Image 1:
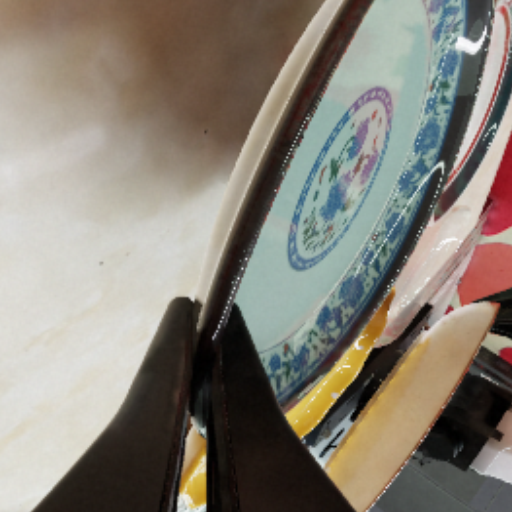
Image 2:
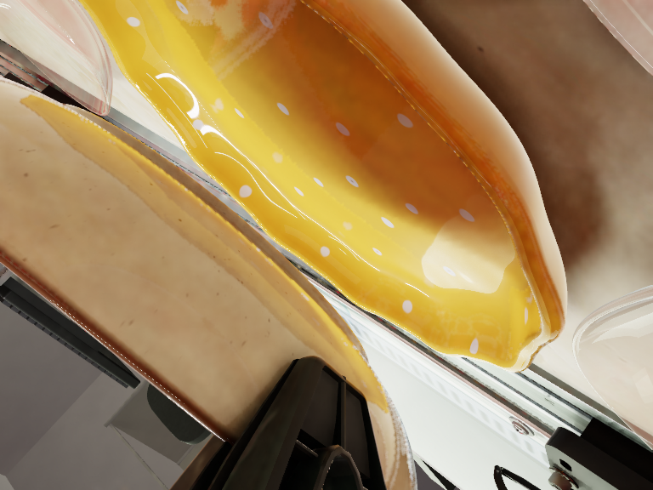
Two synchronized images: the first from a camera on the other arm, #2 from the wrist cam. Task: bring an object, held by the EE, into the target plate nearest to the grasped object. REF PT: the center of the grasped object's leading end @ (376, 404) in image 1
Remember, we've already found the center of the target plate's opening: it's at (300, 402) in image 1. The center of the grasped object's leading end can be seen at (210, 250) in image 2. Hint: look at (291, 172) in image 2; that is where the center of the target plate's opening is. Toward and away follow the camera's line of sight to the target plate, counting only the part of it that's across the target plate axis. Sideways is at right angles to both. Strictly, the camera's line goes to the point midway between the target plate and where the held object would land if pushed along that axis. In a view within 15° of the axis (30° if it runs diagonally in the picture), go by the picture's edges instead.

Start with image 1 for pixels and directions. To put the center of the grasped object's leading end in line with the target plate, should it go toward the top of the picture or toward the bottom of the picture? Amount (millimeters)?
28.1 mm down
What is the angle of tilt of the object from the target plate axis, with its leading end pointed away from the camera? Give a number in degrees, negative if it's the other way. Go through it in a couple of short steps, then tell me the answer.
If it were straight, the object would be seen about 84° from end-on
It's seen about 85° from end-on
Its tail end leans 85 - 84 = 1° further from the camera, so its leading end points nearer to the camera
=> -1
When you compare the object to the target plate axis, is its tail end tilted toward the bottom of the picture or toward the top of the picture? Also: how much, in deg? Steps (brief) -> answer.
Leading end at (376, 404)
30 mm back along its center line: (416, 429)
If it were straight, that would be at (414, 431)
The difference has a component of 3.1 px toward the top of the picture
At about 1.7 px/mm, that's 3.1 / 1.7 = 1.8 mm
Its tail end leans asin(1.8 / 30) = 3° that way, so its leading end points toward the bottom of the picture
=> 3° up
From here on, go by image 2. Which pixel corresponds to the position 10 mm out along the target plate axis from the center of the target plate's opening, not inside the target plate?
(271, 193)
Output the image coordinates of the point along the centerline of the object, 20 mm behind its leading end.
(160, 307)
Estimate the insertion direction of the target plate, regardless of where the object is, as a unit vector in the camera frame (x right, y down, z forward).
[0.64, -0.73, 0.24]
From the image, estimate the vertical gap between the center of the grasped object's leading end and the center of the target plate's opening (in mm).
40.5
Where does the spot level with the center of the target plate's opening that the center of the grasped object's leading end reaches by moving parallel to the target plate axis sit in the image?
(307, 146)
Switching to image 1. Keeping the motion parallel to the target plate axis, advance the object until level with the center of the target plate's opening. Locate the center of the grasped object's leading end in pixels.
(327, 367)
